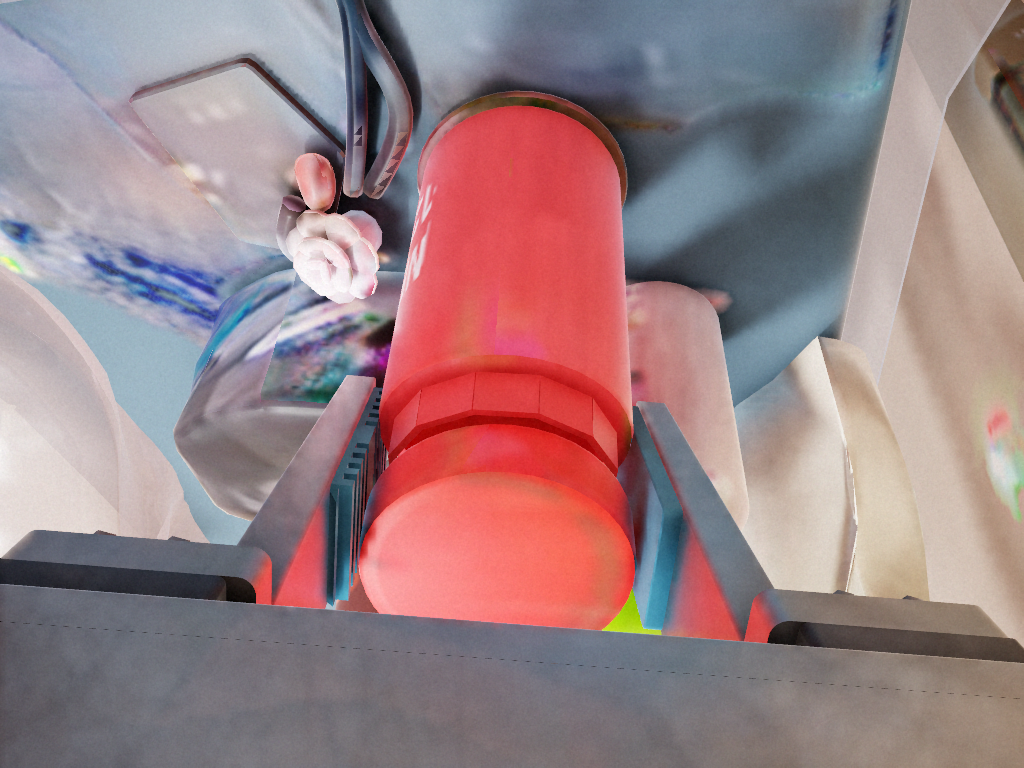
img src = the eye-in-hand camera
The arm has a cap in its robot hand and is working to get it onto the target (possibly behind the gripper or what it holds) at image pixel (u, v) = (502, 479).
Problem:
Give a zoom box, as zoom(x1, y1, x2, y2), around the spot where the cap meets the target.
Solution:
zoom(220, 308, 680, 768)
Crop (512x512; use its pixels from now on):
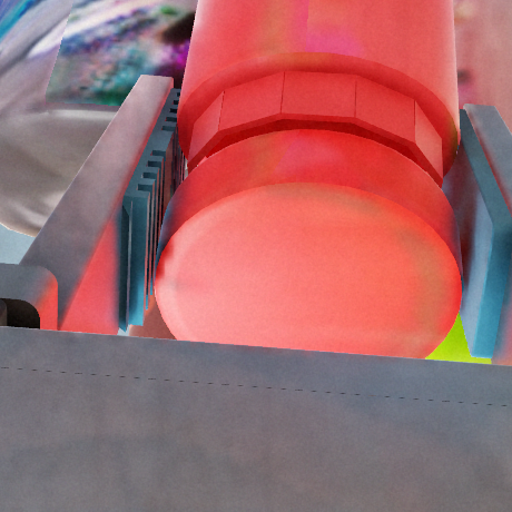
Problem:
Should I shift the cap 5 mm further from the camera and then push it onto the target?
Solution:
No. That move goes the wrong way. Tilt the cap's rear end 15 deg further from the camera, pivoting on its leading end. Shift the cap 5 mm nearer to the camera. Then push it straight on.
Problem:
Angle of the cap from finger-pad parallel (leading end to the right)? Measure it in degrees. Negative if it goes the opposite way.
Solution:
0
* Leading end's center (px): (310, 242)
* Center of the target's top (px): (314, 191)
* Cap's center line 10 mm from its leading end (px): (308, 289)
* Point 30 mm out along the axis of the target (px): (302, 370)
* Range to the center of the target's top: 15.2 cm
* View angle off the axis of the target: 57 deg
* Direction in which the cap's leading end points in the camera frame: [0.02, -0.58, 0.82]
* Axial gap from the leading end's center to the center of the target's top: 7 mm
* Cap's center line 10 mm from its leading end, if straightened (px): (306, 299)
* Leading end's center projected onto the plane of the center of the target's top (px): (312, 207)
